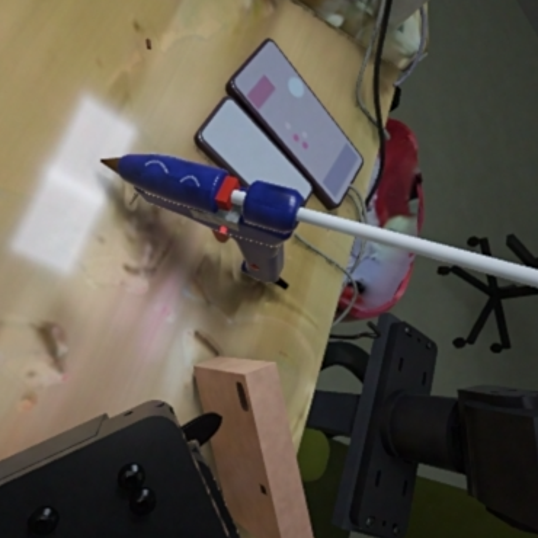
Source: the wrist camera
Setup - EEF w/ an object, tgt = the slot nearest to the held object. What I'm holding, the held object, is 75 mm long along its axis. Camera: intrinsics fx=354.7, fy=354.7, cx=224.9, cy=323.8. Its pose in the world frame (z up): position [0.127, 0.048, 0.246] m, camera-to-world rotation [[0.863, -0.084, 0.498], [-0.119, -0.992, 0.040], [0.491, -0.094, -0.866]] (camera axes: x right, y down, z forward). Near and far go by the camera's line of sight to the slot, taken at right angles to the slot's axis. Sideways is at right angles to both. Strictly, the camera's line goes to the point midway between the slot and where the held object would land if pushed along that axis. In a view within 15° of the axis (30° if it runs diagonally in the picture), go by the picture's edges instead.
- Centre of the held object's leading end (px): [220, 416]
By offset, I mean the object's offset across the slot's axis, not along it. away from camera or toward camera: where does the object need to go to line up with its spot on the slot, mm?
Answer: toward camera, 5.3 mm
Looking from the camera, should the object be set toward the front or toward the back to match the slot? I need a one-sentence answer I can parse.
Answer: It should be set toward the front.
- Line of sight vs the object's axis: 66 degrees
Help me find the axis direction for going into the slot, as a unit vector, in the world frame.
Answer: [0.99, 0.15, 0.00]
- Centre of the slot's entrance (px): [242, 396]
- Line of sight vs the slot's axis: 61 degrees
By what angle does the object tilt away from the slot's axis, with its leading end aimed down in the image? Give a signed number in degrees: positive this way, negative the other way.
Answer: -9
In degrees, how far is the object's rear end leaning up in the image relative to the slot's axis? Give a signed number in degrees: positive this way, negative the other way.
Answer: -9
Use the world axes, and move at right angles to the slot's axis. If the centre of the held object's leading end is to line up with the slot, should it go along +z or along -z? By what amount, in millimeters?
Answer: +z, 3.5 mm
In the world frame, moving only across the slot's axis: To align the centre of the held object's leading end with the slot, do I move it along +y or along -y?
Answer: +y
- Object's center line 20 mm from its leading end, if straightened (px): [189, 430]
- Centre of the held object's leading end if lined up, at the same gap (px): [220, 405]
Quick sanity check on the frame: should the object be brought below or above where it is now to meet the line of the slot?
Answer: Above
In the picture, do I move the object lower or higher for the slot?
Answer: Move it higher in the picture.
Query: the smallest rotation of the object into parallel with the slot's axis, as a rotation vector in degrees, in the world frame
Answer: [0, -3, -9]
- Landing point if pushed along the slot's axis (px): [241, 407]
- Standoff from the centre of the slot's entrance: 15.4 mm
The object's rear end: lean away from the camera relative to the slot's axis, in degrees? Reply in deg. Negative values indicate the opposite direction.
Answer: -1
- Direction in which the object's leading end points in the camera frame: [0.76, -0.37, 0.53]
